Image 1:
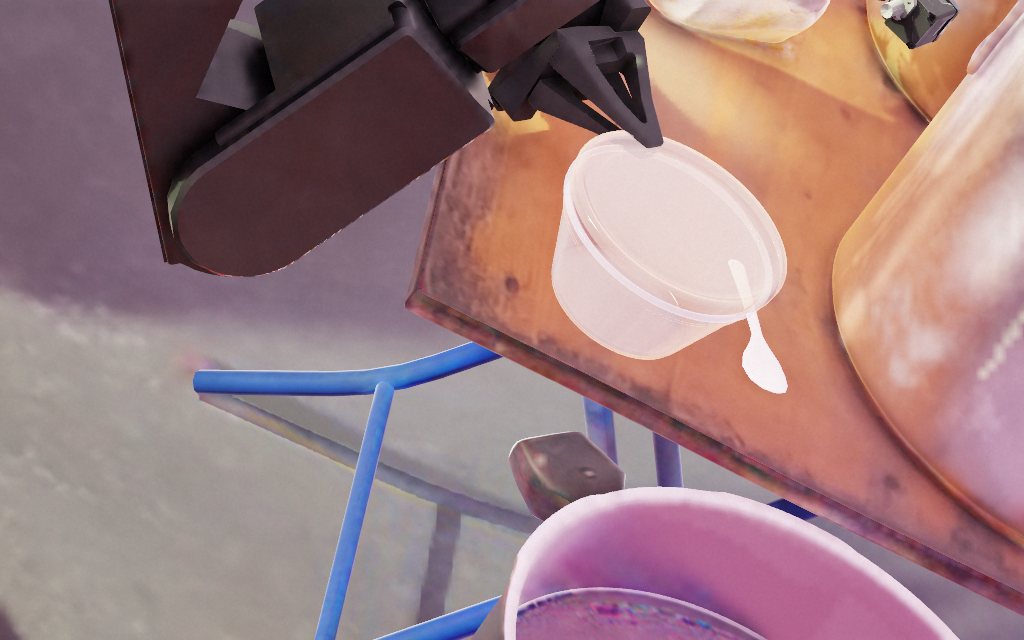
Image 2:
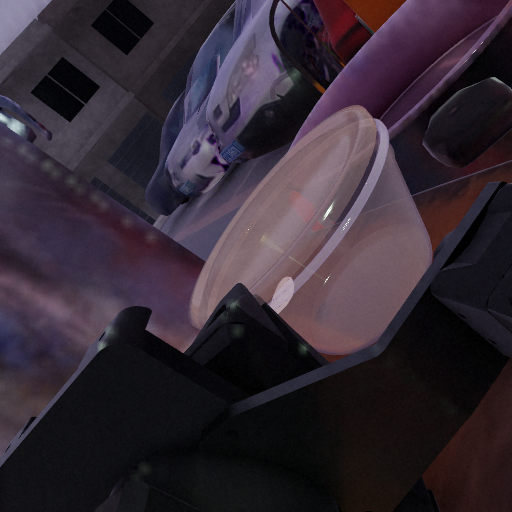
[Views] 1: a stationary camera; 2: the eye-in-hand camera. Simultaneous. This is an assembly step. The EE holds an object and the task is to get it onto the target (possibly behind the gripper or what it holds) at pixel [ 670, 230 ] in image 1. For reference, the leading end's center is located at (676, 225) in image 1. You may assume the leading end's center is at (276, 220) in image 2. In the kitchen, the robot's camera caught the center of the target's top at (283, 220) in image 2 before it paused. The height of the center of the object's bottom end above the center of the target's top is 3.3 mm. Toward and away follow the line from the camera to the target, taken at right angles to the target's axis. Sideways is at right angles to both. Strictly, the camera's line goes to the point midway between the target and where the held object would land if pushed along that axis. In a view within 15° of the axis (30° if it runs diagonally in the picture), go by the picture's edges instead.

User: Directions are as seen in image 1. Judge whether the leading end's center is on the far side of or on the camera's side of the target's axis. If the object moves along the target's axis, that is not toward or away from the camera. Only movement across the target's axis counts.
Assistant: Far side
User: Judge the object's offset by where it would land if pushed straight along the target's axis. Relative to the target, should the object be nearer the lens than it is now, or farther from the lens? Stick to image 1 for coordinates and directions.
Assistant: Nearer
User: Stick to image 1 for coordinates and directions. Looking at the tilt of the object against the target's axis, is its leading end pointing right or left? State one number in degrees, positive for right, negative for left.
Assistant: 0
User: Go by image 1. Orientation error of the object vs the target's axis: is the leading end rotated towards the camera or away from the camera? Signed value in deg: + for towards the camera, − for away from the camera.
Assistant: 0
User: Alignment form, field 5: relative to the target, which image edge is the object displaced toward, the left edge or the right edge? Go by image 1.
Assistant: Right edge
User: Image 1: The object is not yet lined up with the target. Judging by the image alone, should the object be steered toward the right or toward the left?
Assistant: Toward the left
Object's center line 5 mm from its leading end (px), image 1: (680, 220)
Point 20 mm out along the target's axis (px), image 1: (687, 207)
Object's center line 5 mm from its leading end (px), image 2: (269, 214)
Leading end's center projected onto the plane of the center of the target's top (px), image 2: (281, 224)
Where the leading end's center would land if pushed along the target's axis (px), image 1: (673, 229)
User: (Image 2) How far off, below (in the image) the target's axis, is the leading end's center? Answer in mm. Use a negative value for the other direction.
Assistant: 2
